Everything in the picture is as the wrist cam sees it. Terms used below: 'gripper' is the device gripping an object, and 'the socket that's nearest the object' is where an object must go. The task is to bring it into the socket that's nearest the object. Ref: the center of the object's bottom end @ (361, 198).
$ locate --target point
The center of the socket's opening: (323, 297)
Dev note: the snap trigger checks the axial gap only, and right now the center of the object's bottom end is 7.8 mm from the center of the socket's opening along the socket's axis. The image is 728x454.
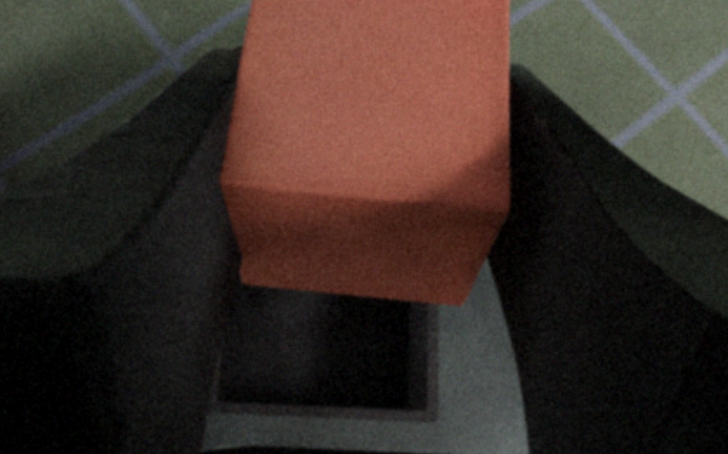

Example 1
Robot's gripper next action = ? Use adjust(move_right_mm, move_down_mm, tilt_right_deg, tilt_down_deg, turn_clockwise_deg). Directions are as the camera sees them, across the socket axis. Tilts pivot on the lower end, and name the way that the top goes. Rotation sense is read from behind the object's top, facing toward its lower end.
adjust(-5.9, 15.5, 3, 9, -4)

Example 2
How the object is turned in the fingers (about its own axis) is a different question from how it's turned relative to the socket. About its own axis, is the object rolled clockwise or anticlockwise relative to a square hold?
clockwise
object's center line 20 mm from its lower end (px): (368, 136)
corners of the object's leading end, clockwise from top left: (271, 102), (468, 120), (464, 308), (241, 285)
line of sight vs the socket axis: 11°
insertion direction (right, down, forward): [-0.08, 0.32, 0.94]
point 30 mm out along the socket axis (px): (336, 258)
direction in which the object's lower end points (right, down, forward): [-0.03, 0.47, 0.88]
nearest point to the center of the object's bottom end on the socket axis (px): (326, 288)
